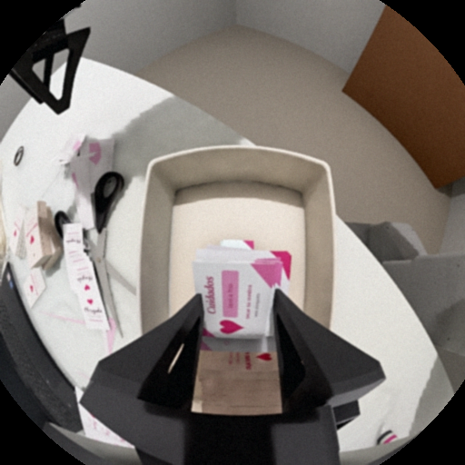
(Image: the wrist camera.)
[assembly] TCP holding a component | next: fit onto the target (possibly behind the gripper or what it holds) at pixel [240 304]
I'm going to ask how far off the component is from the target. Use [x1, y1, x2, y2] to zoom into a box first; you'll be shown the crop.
[140, 170, 390, 420]
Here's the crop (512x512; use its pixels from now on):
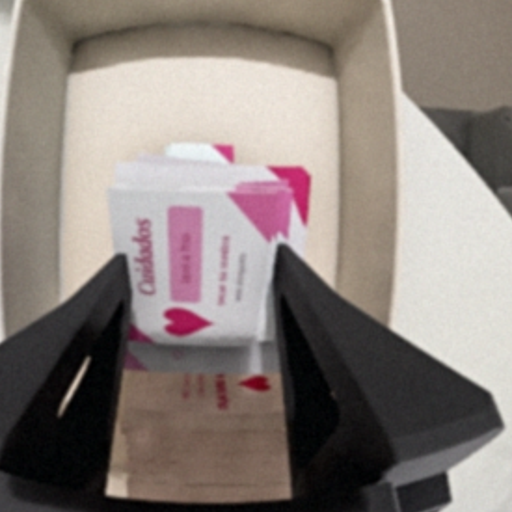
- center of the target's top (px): [207, 276]
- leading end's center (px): [211, 274]
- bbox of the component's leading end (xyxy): [123, 181, 290, 338]
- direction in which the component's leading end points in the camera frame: [0.05, -0.37, 0.93]

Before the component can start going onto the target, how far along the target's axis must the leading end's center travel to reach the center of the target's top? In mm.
Can't tell exactly from nearly end-on: probably 11 to 26 mm. A side view would help.
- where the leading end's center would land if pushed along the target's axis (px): [210, 261]

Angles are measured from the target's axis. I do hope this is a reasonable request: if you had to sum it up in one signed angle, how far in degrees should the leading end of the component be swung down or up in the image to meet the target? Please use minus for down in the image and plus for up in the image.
-30°

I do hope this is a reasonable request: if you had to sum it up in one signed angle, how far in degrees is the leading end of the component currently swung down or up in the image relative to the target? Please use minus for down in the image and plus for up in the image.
+30°

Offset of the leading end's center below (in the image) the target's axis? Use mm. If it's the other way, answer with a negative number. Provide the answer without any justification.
-5.7

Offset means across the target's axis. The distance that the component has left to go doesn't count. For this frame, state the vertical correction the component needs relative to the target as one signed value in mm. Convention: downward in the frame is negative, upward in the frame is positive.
-5.7 mm

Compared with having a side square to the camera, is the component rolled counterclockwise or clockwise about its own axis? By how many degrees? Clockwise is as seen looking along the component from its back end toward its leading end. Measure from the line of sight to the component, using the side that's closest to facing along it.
clockwise, 1°

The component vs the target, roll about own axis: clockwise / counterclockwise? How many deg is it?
0°
